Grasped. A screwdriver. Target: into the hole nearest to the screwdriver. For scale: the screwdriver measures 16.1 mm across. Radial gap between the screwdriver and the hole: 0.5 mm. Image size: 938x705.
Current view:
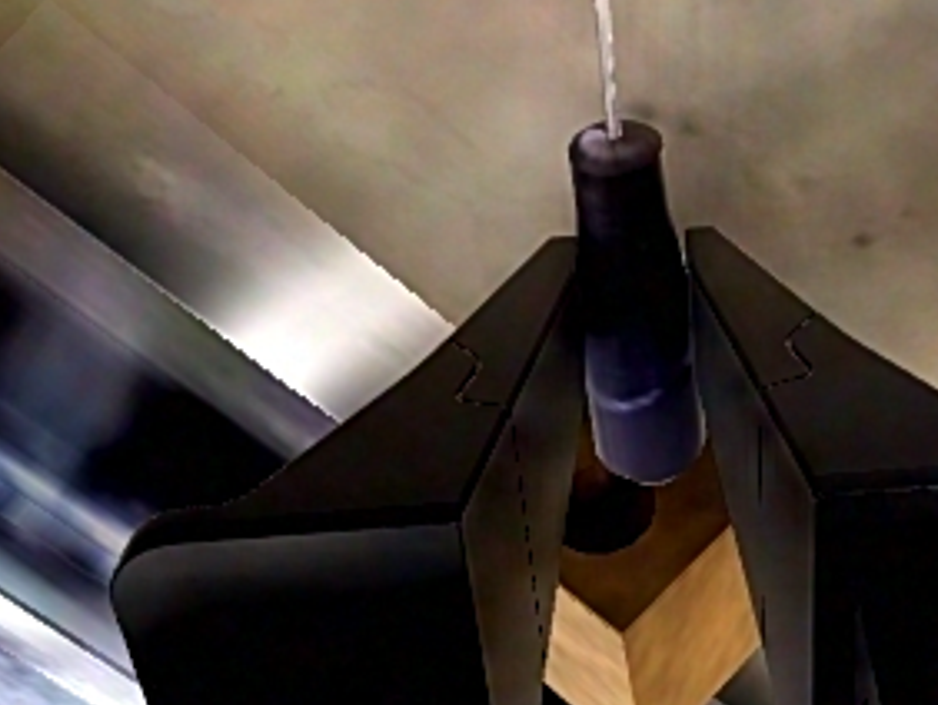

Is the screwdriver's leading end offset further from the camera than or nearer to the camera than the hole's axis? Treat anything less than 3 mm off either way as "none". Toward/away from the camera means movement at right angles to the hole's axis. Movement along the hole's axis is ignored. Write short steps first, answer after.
Leading end at (652, 459), hole at (602, 507)
Gap along the axis ≈ 18.5 mm
Pushed straight in, it lands at (664, 541)
Its miss has a component of 44.8 px nearer to the camera
Scale that way ≈ 5.42 px/mm
Offset = 44.8 / 5.42 = 8.3 mm
Final answer: nearer
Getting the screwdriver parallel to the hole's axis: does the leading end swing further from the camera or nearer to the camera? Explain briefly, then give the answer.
Leading end at (652, 459)
50 mm back along its center line: (620, 183)
If it were straight, that would be at (614, 192)
The difference has a component of 7.5 px further from the camera
At about 5.09 px/mm, that's 7.5 / 5.09 = 1.5 mm
Its tail end leans asin(1.5 / 50) = 2° that way, so its leading end points nearer to the camera
Final answer: further
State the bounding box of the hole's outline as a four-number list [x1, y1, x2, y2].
[548, 463, 656, 553]
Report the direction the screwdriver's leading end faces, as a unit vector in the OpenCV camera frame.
[0.07, 0.85, 0.52]
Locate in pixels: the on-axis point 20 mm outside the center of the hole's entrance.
(586, 419)
